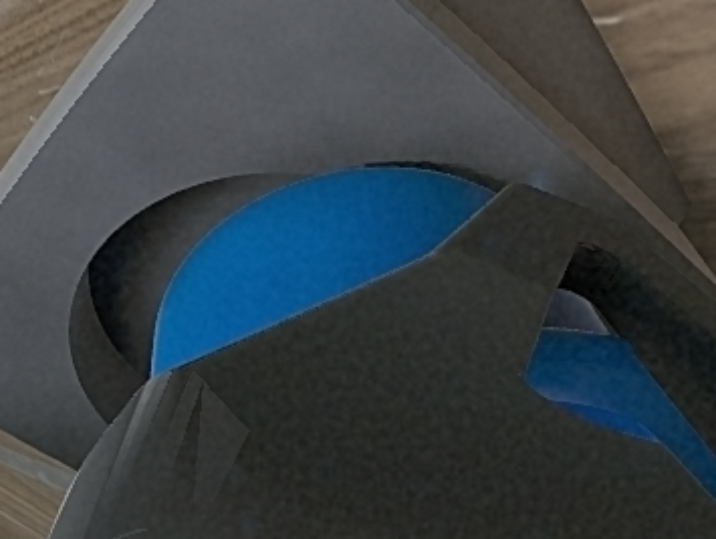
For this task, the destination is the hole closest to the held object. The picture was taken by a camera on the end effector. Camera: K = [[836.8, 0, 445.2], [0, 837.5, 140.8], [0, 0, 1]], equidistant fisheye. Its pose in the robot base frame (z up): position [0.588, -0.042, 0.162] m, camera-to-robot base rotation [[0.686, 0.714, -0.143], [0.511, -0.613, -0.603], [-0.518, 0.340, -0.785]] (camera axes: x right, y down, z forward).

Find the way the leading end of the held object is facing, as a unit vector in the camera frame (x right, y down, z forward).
[-0.24, -0.49, 0.84]
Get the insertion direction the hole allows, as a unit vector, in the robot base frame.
[-0.58, -0.34, -0.74]
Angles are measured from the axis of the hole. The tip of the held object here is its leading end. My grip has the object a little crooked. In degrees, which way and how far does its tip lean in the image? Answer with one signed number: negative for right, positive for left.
3°
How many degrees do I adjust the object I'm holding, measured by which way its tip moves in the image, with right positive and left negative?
3°
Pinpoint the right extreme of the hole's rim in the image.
[490, 338]
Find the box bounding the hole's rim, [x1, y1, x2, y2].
[68, 172, 490, 492]
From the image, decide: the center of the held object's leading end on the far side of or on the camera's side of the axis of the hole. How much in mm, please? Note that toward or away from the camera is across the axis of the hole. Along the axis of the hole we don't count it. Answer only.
Camera's side, 6.1 mm
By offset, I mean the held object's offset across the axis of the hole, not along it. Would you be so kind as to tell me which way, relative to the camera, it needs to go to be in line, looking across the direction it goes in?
Away from the camera
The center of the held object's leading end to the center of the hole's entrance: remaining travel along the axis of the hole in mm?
3.4 mm
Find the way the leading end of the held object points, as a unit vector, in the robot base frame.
[-0.63, -0.33, -0.70]
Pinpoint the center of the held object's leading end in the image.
[364, 337]
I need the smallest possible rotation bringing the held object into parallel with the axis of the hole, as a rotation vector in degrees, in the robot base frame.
[0, -4, 1]
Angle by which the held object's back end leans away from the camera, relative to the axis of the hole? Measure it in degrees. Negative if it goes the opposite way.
2
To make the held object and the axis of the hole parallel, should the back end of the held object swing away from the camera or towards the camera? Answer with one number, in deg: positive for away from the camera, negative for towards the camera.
-2
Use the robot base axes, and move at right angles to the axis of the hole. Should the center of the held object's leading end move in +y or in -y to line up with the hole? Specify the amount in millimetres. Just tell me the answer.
-y, 11.1 mm
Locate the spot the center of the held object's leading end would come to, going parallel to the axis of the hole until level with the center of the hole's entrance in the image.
[361, 323]
